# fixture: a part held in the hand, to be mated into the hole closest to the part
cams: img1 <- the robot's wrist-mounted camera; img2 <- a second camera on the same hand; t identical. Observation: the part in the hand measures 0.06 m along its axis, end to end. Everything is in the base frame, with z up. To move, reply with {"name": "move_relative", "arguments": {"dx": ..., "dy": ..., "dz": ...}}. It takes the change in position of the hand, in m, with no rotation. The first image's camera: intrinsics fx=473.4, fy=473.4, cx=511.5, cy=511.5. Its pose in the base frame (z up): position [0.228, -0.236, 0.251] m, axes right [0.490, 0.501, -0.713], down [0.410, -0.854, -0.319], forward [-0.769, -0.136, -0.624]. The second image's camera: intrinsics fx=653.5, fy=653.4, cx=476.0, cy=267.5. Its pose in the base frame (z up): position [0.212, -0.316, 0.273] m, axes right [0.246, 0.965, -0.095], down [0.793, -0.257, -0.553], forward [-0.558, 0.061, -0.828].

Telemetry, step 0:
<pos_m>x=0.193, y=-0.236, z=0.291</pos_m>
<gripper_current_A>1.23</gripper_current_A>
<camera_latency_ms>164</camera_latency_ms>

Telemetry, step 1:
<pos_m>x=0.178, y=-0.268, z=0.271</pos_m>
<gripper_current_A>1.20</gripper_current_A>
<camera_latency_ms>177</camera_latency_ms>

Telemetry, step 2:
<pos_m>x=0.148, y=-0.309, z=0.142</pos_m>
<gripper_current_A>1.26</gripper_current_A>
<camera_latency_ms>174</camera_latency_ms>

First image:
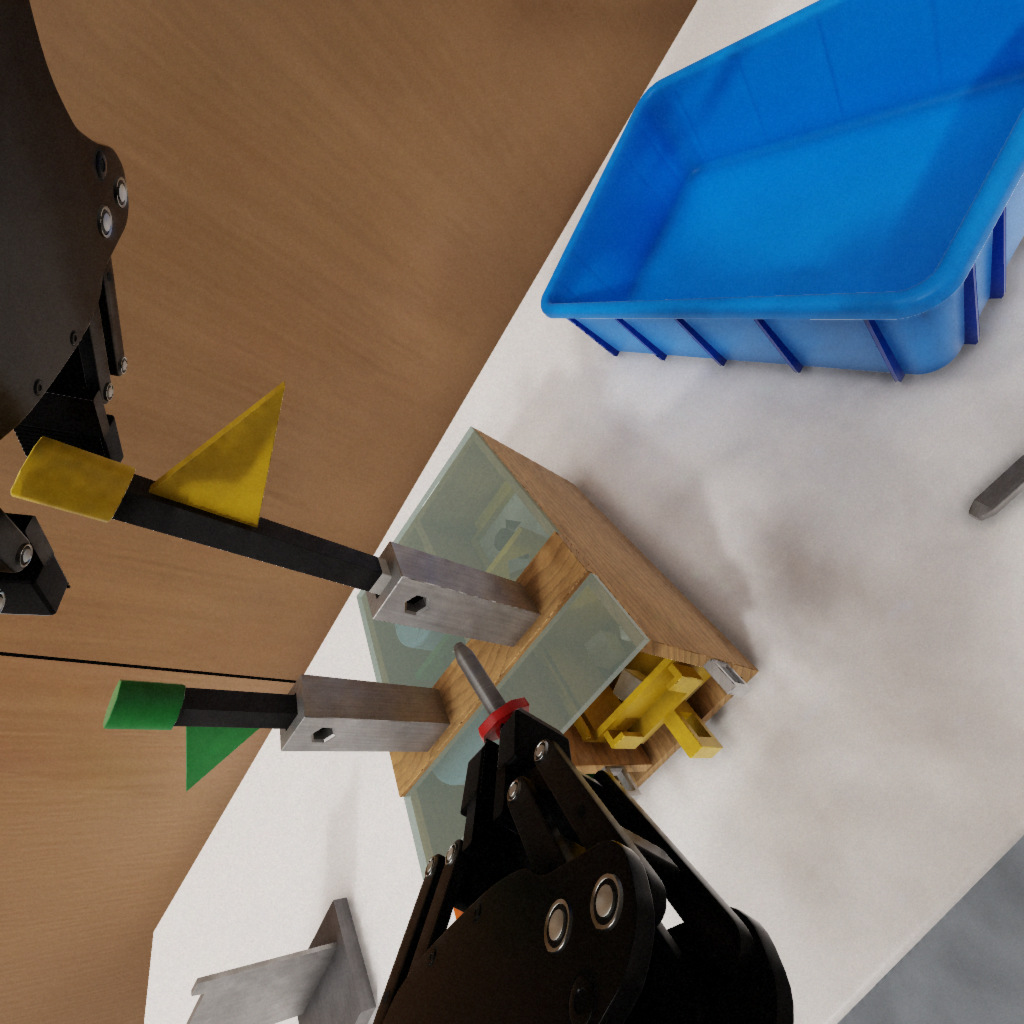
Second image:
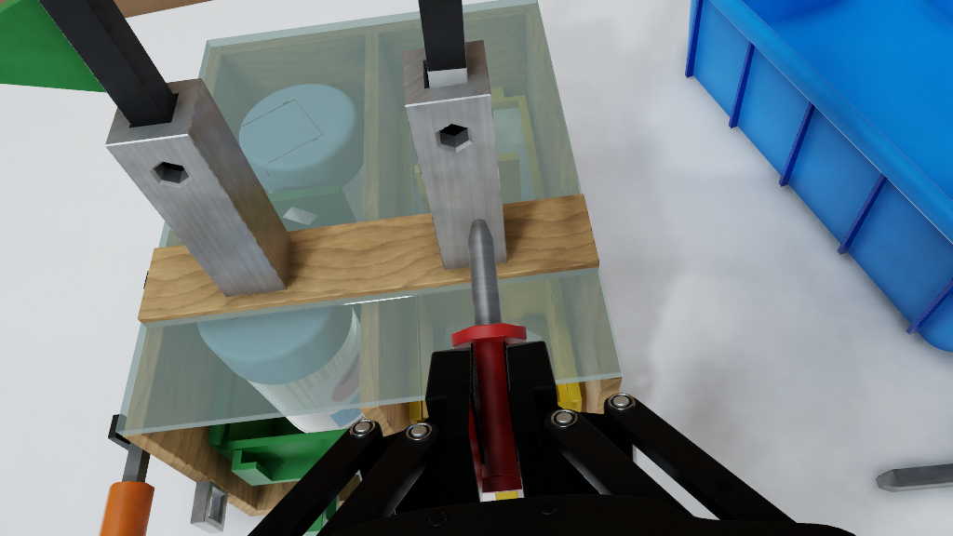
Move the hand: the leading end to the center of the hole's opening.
{"name": "move_relative", "arguments": {"dx": -0.021, "dy": 0.000, "dz": 0.007}}

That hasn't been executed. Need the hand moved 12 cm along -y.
{"name": "move_relative", "arguments": {"dx": 0.000, "dy": -0.120, "dz": 0.000}}

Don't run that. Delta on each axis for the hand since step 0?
x=-0.045, y=-0.073, z=-0.149

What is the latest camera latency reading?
174 ms
